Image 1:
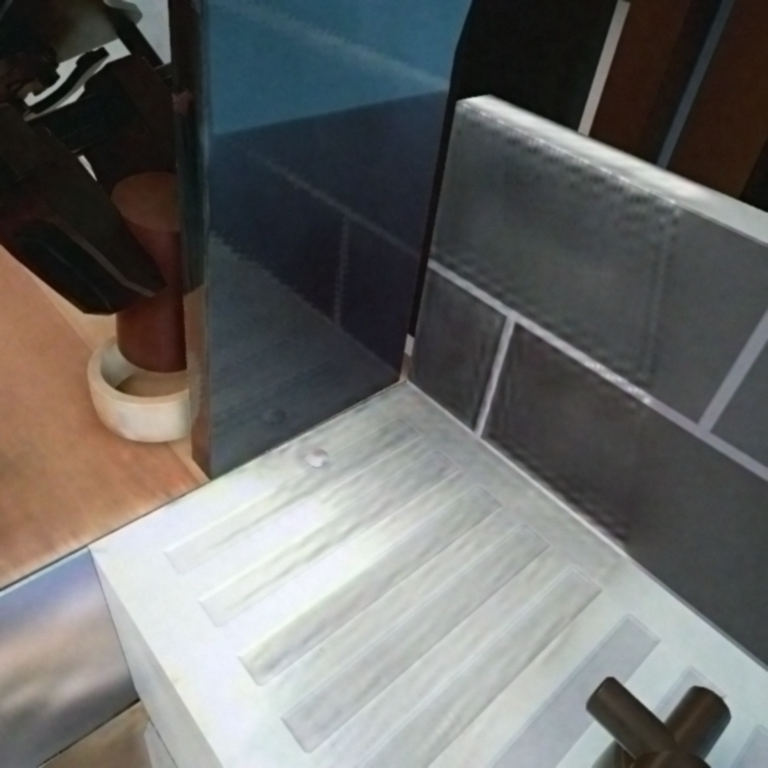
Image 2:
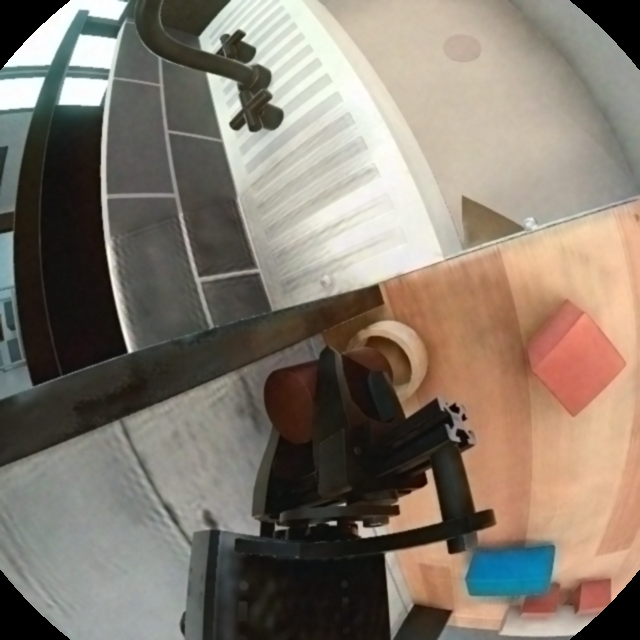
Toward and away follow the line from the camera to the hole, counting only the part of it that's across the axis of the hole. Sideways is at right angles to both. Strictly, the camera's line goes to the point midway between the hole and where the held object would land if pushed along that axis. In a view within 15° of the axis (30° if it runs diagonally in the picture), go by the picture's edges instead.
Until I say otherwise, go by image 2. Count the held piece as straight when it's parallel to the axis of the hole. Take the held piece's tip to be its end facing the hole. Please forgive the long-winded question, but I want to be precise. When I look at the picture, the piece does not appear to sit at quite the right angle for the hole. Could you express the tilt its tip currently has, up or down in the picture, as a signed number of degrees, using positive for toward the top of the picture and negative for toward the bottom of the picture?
-10°
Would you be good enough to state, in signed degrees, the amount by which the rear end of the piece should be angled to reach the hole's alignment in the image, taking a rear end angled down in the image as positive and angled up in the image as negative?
+10°
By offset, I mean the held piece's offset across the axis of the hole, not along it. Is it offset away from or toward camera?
Away
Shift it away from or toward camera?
Toward
